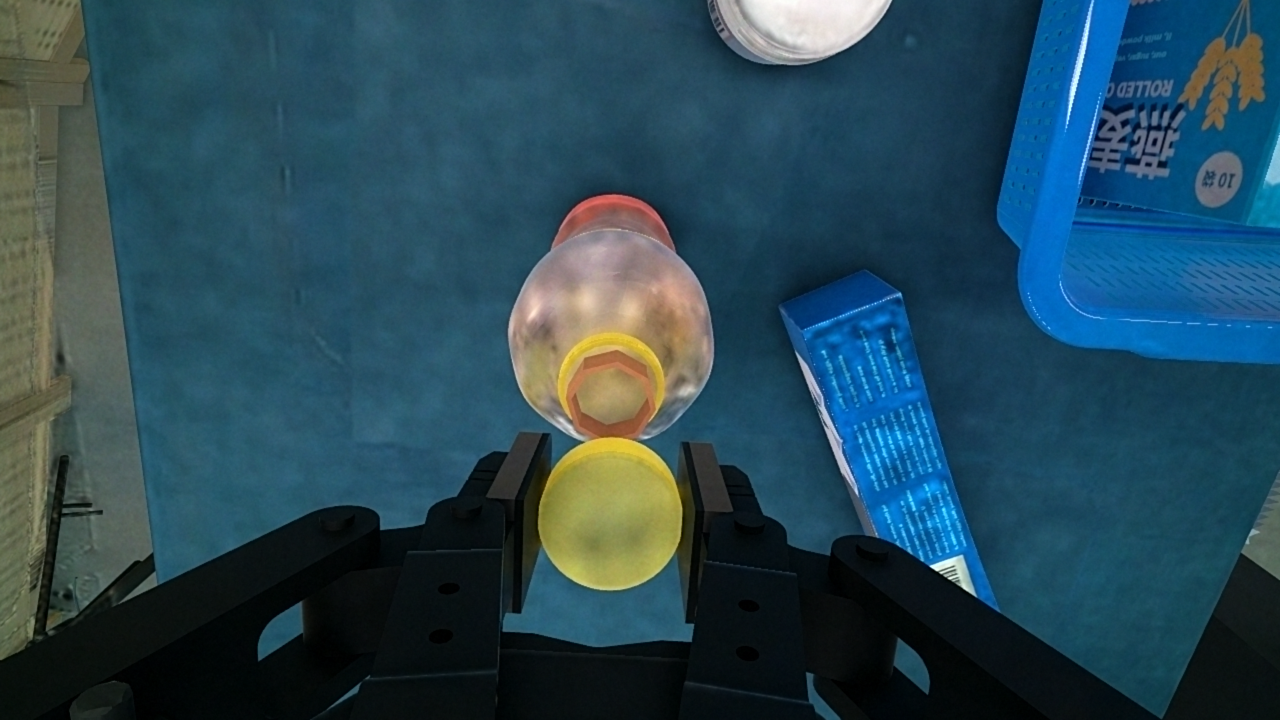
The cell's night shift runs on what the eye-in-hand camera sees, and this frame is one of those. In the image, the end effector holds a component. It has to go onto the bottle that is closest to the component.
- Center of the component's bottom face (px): (611,501)
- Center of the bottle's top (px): (611,404)
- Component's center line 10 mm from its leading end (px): (610,516)
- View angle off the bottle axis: 23°
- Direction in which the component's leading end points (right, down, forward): [-0.03, -0.11, 0.99]
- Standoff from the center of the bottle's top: 37 mm
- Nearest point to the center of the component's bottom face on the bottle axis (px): (609,472)
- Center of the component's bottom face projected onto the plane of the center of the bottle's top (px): (612,428)
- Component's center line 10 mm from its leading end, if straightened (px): (611,526)

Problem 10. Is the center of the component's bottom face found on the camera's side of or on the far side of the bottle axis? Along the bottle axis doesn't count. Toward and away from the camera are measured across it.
Far side

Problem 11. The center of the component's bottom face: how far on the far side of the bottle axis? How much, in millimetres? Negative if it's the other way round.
7

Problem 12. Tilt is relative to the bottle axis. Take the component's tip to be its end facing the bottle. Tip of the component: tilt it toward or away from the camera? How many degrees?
Toward, 13°

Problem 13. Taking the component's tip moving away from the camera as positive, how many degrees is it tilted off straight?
13°

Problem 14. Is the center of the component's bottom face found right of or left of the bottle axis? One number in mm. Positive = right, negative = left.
0

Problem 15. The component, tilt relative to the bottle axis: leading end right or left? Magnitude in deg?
0°
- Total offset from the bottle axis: 7 mm
